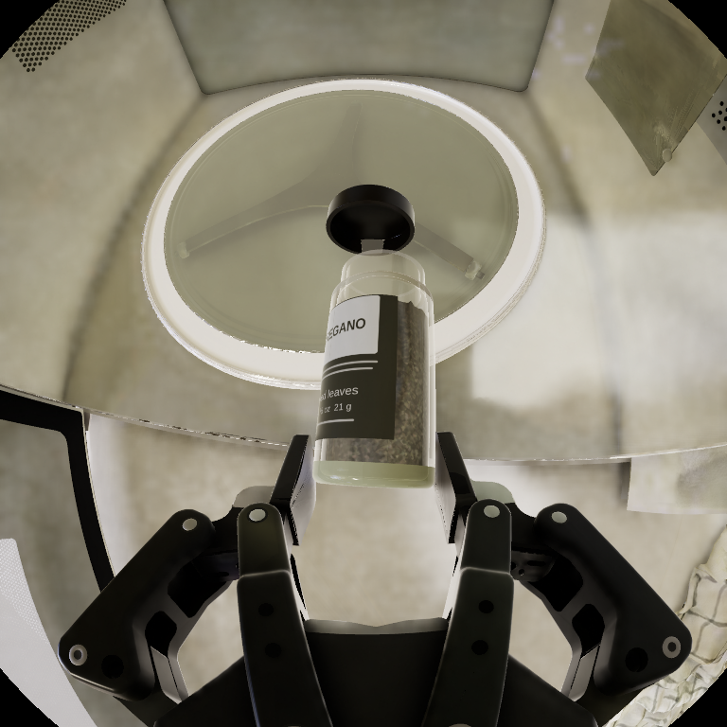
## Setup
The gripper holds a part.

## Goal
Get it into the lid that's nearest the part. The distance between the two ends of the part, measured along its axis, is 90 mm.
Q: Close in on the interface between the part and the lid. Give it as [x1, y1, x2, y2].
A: [170, 150, 590, 570]
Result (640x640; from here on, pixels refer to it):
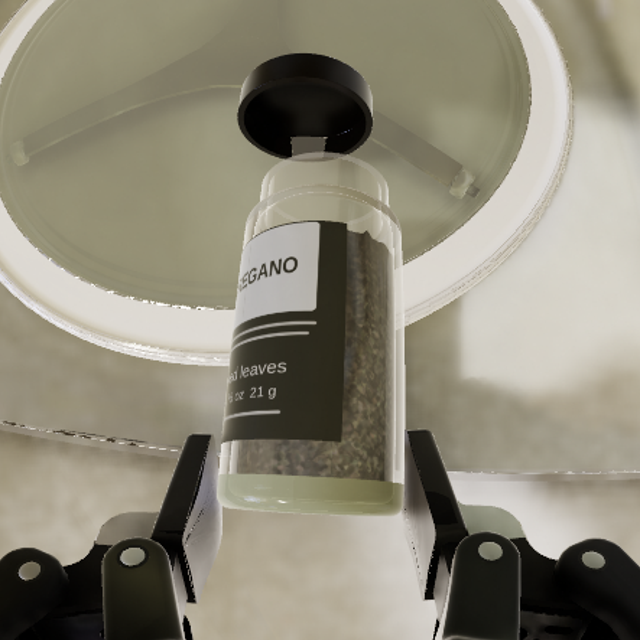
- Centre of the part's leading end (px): (324, 193)
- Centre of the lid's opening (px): (304, 124)
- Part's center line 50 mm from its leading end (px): (317, 354)
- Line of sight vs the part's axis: 53°
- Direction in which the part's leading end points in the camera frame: [0.06, -0.93, 0.36]
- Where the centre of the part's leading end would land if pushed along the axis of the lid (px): (327, 120)
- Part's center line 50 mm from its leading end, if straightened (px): (316, 358)
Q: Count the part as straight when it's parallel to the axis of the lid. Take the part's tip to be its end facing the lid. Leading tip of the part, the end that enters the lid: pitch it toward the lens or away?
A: Toward the lens
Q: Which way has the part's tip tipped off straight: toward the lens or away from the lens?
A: Away from the lens, by 5°.
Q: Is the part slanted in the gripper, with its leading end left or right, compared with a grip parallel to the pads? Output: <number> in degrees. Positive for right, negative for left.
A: 4
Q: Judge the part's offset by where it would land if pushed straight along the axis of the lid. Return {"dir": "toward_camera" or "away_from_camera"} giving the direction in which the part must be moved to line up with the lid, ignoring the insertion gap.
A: {"dir": "away_from_camera"}
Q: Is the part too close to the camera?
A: Yes.
